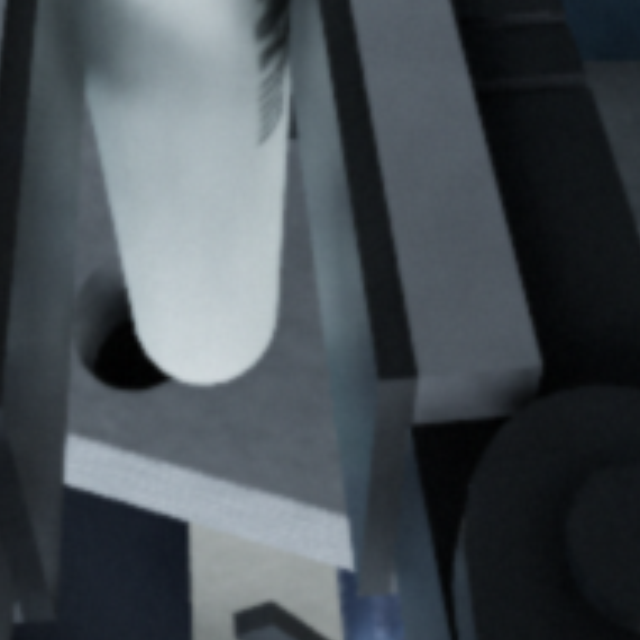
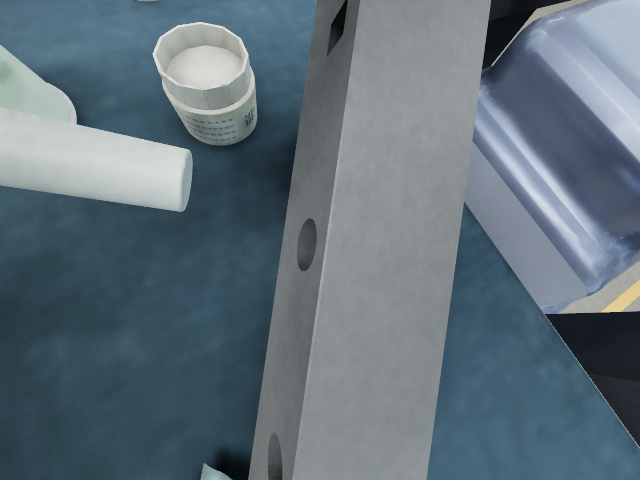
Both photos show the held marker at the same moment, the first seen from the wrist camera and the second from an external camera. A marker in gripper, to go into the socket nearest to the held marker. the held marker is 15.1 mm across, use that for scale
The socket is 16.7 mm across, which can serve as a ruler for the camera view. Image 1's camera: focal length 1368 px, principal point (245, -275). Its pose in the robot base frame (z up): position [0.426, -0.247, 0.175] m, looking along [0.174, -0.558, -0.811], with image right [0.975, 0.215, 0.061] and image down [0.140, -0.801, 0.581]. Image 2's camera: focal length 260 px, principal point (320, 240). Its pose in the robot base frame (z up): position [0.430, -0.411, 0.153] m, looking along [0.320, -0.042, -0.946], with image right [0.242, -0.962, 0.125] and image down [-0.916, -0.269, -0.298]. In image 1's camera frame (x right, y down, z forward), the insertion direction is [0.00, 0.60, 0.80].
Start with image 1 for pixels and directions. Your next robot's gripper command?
Swing the marker's tail end 3° toward the bottom of the picture, pivoting on its leading end. Shift the marker 10.0 mm left and 7.2 mm toward the top of the picture. Then guide it straight in.
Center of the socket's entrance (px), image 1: (135, 320)
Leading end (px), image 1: (205, 308)
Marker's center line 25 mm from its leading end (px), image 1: (199, 224)
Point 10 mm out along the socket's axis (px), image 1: (130, 299)
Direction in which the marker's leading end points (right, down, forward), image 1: [0.00, 0.64, 0.77]
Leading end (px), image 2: (187, 181)
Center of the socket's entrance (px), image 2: (305, 244)
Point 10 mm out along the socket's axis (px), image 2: (274, 240)
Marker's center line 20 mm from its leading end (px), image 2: (86, 162)
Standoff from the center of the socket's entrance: 34.6 mm
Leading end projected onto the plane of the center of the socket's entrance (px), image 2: (316, 207)
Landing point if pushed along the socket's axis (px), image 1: (212, 380)
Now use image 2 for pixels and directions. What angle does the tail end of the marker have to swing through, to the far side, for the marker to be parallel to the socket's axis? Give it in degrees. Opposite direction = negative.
-3
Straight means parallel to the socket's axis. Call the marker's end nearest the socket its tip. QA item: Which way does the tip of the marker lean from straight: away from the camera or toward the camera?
The tip leans 3° toward the camera.
